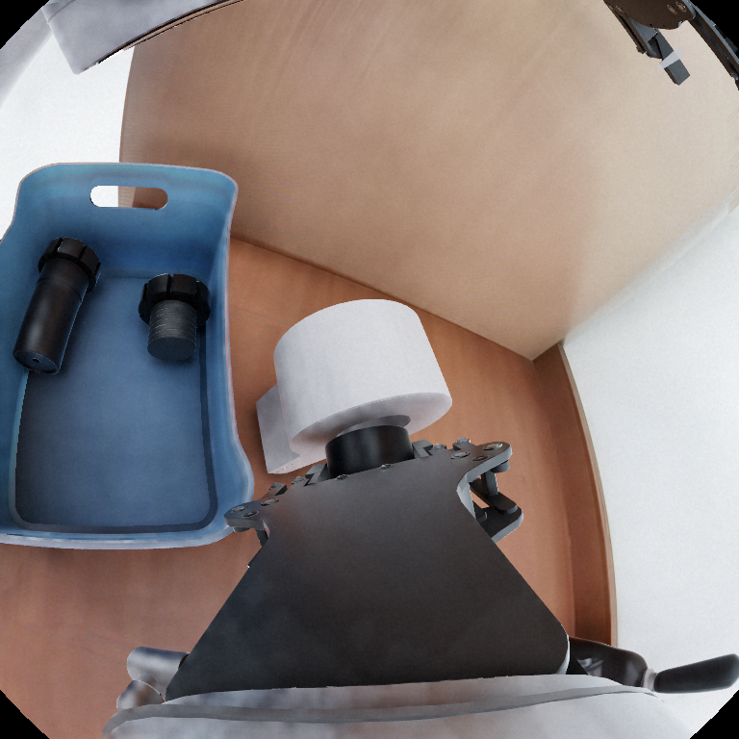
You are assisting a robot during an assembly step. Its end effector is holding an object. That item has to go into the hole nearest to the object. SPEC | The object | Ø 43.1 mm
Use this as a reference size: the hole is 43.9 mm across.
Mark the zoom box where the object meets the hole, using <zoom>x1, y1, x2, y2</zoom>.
<zoom>260, 350, 430, 520</zoom>
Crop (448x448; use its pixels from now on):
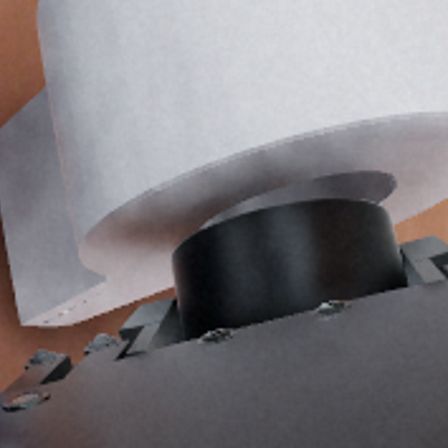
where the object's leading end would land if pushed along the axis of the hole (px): (270,202)
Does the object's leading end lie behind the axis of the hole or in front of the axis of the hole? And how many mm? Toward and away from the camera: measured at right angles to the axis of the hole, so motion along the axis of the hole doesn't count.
13.9 mm in front
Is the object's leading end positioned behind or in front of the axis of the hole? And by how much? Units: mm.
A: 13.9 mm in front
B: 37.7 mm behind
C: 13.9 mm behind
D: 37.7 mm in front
A
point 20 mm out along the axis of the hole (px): (324,303)
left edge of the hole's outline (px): (197,241)
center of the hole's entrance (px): (297,213)
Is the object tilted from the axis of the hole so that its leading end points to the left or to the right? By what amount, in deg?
4 deg right
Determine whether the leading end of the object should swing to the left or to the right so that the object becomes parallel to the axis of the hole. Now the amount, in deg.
4 deg left
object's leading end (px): (280,240)
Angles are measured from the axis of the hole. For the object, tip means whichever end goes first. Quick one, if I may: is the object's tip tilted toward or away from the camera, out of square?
Away
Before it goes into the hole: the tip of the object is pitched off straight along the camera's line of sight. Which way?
Away from the lens
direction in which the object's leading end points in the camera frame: [-0.20, -0.85, 0.48]
